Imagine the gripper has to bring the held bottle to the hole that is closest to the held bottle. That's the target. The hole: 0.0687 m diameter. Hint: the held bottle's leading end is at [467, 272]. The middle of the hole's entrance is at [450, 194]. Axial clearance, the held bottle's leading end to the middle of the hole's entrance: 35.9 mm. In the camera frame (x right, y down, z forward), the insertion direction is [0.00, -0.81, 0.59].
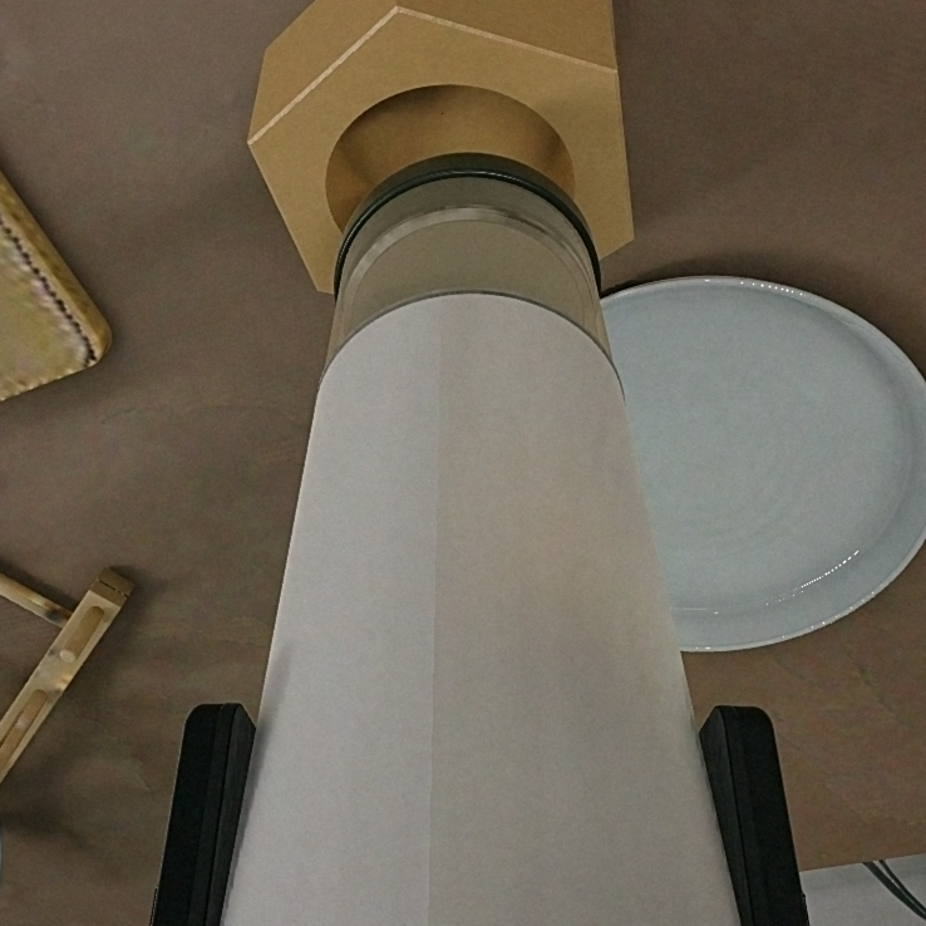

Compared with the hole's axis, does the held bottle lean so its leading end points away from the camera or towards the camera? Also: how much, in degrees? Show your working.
Leading end at [467, 272]
50 mm back along its center line: [469, 389]
If it were straight, that would be at [468, 432]
The difference has a component of 37.0 px towards the camera
At about 2.85 px/mm, that's 37.0 / 2.85 = 13.0 mm
Its back end leans asin(13.0 / 50) = 15° that way, so its leading end points away from the camera
So: Away, 15 deg

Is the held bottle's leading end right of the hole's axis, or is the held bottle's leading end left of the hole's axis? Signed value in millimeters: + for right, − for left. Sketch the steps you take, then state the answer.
Leading end at [467, 272], hole at [450, 194]
Gap along the axis ≈ 35.9 mm
Pushed straight in, it lands at [466, 178]
Its miss has a component of 15.9 px right
Scale that way ≈ 3.65 px/mm
Offset = 15.9 / 3.65 = 4.4 mm
So: 4.4

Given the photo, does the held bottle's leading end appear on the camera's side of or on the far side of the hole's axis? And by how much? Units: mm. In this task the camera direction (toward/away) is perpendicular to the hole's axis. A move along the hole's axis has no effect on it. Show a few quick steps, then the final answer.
Leading end at [467, 272], hole at [450, 194]
Gap along the axis ≈ 35.9 mm
Pushed straight in, it lands at [466, 178]
Its miss has a component of 15.8 px towards the camera
Scale that way ≈ 2.92 px/mm
Offset = 15.8 / 2.92 = 5.4 mm
So: Camera's side, 5.4 mm

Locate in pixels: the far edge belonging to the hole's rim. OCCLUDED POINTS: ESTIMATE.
[451, 283]

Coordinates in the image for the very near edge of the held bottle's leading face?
[467, 149]

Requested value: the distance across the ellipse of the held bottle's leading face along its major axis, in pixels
254 px

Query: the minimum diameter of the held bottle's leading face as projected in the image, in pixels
225 px

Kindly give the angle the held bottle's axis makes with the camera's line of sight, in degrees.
29 deg

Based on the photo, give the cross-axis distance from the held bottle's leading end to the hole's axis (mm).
6.9 mm
